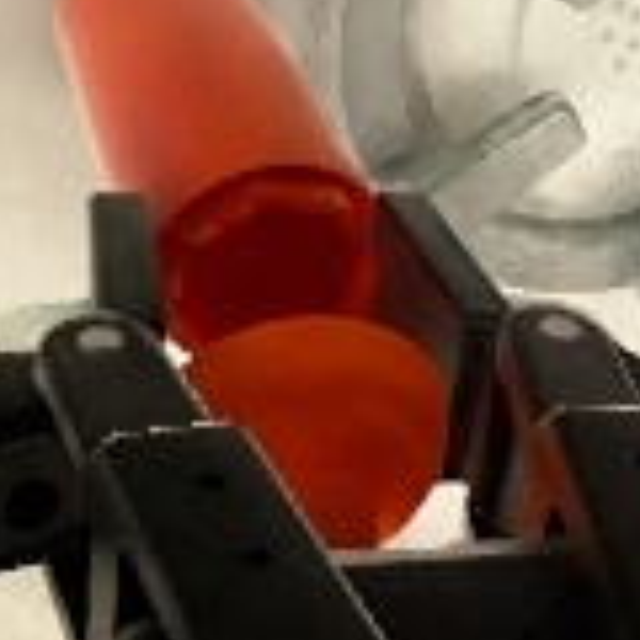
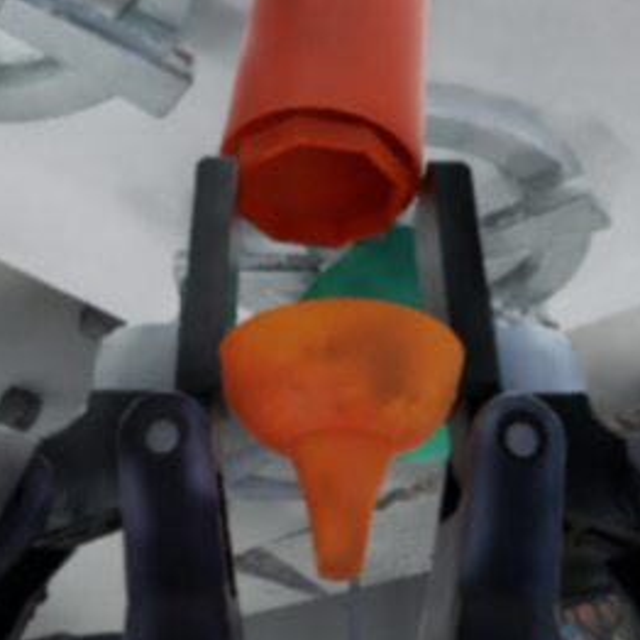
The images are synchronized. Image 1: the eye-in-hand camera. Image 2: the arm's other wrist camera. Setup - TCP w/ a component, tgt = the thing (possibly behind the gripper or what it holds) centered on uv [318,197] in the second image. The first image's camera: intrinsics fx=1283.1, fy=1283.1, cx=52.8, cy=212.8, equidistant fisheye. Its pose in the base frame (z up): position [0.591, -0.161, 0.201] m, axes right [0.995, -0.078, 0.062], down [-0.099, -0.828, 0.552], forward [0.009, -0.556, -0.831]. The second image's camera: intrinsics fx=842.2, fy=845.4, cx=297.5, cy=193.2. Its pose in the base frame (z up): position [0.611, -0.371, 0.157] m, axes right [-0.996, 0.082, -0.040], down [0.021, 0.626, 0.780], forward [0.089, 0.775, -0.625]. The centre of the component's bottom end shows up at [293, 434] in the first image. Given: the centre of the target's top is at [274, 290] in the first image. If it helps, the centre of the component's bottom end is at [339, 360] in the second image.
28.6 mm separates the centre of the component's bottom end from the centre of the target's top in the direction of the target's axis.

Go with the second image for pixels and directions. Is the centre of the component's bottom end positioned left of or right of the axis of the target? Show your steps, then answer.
Leading end at [339, 360], target at [318, 197]
Gap along the axis ≈ 28.6 mm
Pushed straight on, it lands at [340, 204]
Its miss has a component of 22.5 px right
Scale that way ≈ 6.07 px/mm
Offset = 22.5 / 6.07 = 3.7 mm
So: right
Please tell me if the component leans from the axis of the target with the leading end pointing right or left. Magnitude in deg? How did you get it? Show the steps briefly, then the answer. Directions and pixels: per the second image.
Leading end at [339, 360]
20 mm back along its center line: [346, 500]
If it were straight, that would be at [337, 501]
The difference has a component of 8.4 px right
At about 7.75 px/mm, that's 8.4 / 7.75 = 1.1 mm
Its tail end leans asin(1.1 / 20) = 3° that way, so its leading end points left
So: left, 3 deg
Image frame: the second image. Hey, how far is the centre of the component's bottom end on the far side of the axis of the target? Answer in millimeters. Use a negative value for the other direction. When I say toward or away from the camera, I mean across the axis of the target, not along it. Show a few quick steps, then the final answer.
The second image: leading end at [339, 360], target at [318, 197]
The first image: leading end at [293, 434], target at [274, 290]
Let g be the gap along the axis, d the offset away from the second image's camera, and s the offset to the right in the second image
s ≈ 3.7 mm
In the second image it looks 23.3 mm out along the axis: 0.78 g + 0.62 d - 0.01 s = 23.3
In the first image it looks 16.1 mm out along the axis: 0.63 g - 0.73 d - 0.26 s = 16.1
Solving: g = 28.8 mm, d = 1.5 mm
So: +1.5
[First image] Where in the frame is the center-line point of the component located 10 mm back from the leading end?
[307, 499]
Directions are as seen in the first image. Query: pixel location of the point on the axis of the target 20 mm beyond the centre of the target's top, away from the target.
[307, 391]
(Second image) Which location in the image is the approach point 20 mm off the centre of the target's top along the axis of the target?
[315, 303]
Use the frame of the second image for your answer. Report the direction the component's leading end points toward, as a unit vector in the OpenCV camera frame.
[-0.01, -0.77, 0.63]
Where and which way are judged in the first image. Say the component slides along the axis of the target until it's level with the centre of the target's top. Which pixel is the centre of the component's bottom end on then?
[247, 282]
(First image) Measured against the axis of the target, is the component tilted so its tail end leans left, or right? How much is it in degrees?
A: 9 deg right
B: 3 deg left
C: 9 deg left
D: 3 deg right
B
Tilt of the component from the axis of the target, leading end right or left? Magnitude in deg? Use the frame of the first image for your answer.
right, 3 deg
